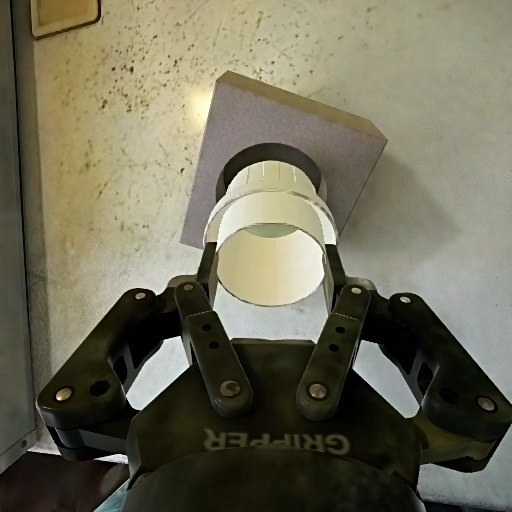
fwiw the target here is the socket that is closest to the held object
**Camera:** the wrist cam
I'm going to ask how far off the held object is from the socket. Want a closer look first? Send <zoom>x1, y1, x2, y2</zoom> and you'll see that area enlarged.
<zoom>150, 80, 390, 320</zoom>
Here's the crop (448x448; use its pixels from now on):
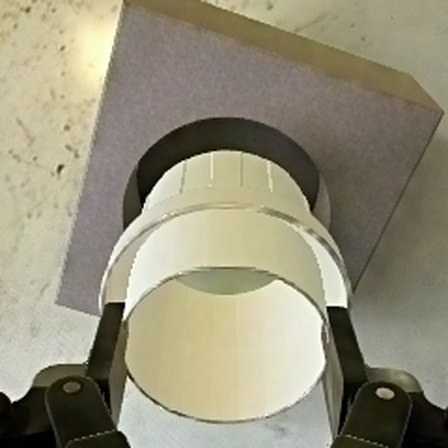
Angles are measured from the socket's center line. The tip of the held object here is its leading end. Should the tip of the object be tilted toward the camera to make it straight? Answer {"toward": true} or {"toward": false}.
{"toward": false}
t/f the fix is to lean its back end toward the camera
true
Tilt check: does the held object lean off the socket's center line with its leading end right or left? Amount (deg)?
left, 2 deg
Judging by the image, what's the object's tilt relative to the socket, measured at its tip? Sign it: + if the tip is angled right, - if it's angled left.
-2°
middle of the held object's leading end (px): (225, 227)
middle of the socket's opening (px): (225, 221)
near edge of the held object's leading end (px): (230, 148)
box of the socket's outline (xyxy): [122, 117, 329, 310]
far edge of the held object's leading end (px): (221, 294)
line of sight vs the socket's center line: 23 deg
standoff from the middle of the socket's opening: 4.7 mm
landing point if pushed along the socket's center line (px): (226, 221)
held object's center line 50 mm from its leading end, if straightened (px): (221, 299)
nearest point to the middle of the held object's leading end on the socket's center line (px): (224, 227)
